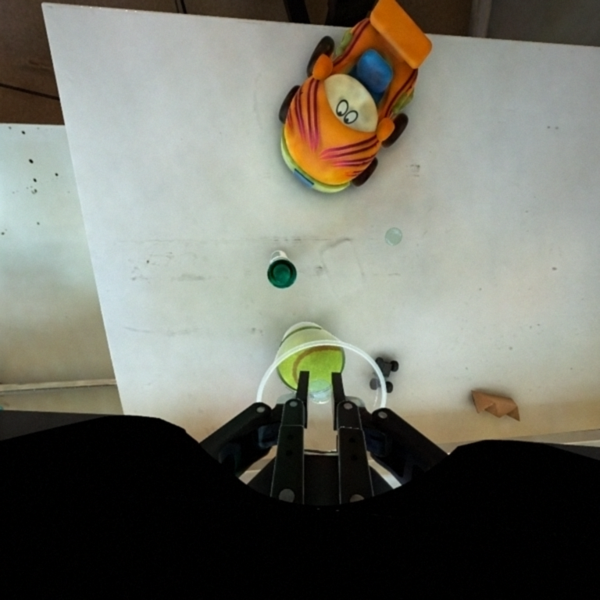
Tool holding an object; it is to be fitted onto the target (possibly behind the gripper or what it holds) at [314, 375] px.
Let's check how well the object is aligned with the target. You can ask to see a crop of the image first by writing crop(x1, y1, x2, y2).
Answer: crop(270, 320, 370, 420)
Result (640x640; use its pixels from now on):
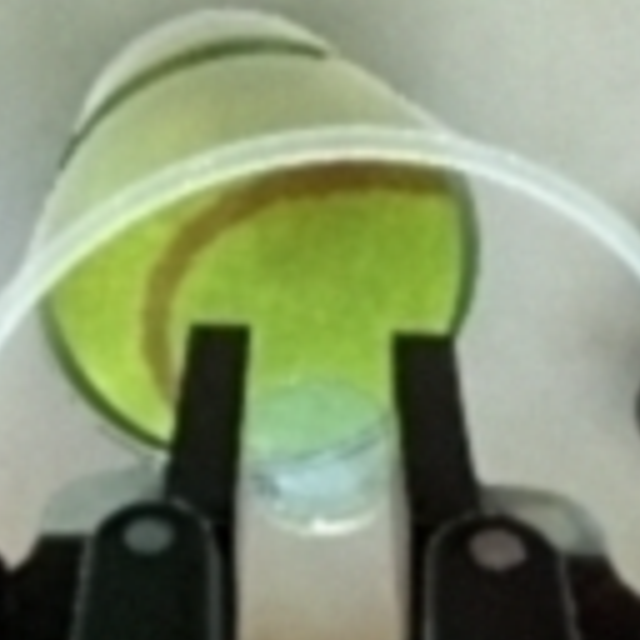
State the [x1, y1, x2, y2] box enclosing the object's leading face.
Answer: [234, 367, 399, 511]
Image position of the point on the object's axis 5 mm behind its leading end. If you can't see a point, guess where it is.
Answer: [316, 466]
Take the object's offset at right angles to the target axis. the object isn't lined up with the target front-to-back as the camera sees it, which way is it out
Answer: forward, toward the camera
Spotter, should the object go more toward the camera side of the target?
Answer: No
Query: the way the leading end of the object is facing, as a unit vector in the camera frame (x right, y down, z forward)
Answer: [0.08, -0.26, 0.96]
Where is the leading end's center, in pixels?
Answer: [316, 440]
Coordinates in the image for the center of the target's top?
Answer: [284, 350]
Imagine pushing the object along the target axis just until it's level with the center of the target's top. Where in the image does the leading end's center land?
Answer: [282, 327]
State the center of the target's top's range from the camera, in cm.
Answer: 22.9 cm
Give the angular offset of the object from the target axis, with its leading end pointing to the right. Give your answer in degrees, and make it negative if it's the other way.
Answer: 10
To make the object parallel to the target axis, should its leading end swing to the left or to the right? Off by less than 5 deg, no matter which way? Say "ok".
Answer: left
